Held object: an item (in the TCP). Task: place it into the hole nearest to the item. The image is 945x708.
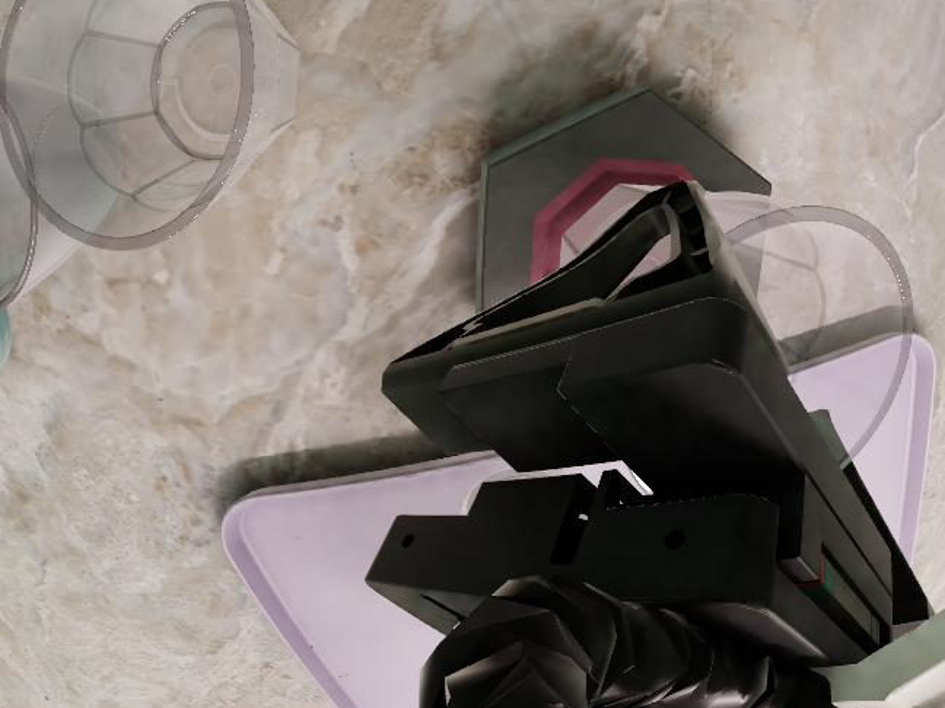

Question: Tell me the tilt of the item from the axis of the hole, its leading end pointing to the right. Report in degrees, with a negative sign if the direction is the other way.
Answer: -3.9
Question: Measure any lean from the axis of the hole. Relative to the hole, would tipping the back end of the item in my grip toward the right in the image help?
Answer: No
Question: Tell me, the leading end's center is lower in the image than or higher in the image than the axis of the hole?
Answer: Lower
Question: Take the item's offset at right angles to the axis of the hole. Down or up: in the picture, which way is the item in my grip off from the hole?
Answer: down
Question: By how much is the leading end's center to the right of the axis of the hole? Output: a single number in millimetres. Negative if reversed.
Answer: 2
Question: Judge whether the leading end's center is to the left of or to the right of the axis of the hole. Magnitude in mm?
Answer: Right, 2 mm
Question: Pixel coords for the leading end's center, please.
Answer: x=642, y=269
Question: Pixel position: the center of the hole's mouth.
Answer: x=632, y=261
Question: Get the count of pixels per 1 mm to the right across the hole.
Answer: 2.7
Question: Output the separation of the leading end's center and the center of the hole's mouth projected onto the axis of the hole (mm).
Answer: 5 mm
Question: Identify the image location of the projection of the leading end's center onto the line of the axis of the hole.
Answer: x=636, y=264
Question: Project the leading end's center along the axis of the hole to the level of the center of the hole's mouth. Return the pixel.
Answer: x=638, y=266
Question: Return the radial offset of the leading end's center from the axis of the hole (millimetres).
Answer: 3 mm
